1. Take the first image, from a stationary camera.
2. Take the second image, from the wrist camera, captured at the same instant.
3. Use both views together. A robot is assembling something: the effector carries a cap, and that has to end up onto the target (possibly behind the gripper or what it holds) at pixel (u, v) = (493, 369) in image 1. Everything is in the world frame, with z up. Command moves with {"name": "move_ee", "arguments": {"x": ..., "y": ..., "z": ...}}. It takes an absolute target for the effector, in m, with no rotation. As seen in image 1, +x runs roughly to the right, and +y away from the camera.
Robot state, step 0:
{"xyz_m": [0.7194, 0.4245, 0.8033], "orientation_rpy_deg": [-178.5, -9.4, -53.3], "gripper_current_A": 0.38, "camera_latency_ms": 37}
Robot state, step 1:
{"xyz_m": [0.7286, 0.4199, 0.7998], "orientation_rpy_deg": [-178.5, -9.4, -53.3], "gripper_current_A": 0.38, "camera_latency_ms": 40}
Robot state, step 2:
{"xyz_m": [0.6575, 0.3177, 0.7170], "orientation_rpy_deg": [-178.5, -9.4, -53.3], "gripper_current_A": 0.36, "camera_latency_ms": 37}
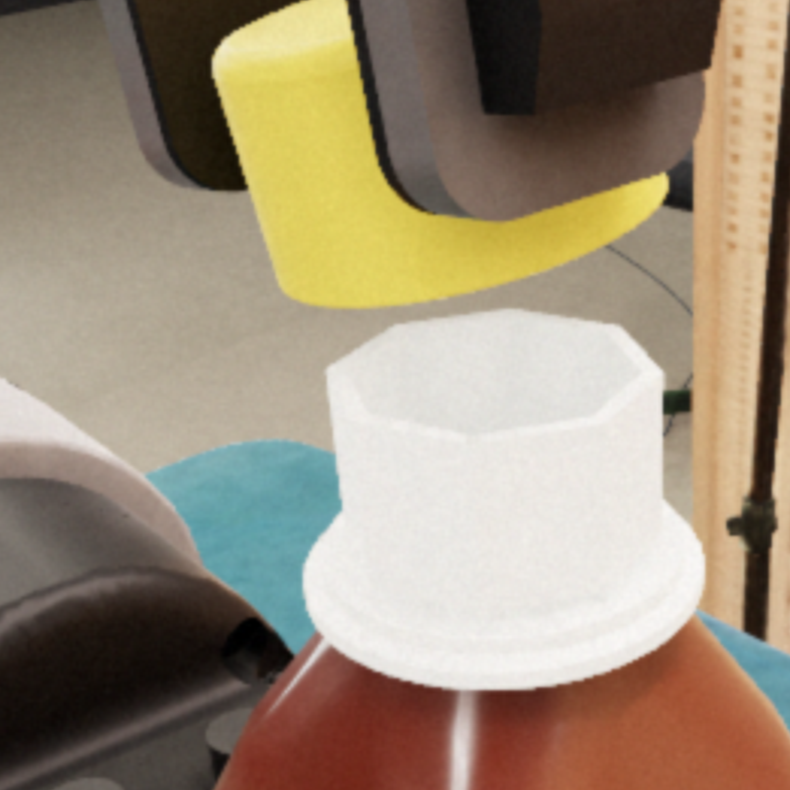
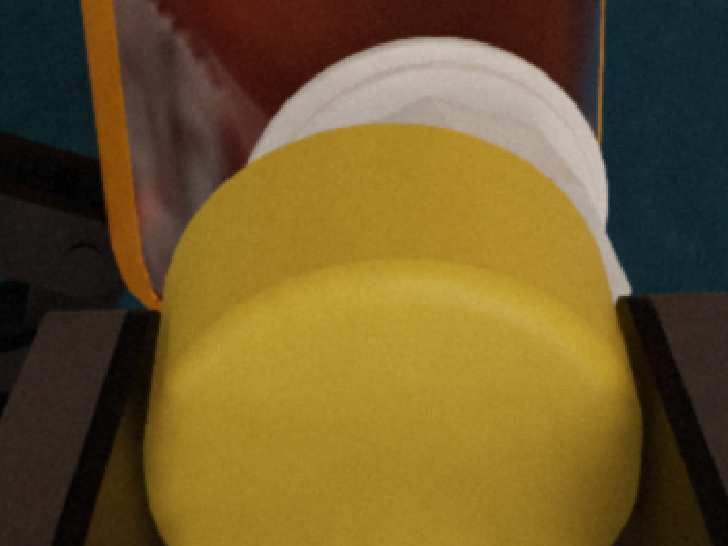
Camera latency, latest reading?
37 ms
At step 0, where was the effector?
[0.7194, 0.4245, 0.8033]
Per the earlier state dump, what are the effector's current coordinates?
[0.6575, 0.3177, 0.7170]
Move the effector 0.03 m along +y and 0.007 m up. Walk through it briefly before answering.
Now at [0.6575, 0.3177, 0.7170]
Move by [0.0000, 0.0300, 0.0070]
x: 0.6575 + 0.0000 = 0.6575
y: 0.3177 + 0.0300 = 0.3477
z: 0.7170 + 0.0070 = 0.7240
So: {"name": "move_ee", "arguments": {"x": 0.6575, "y": 0.3477, "z": 0.7240}}
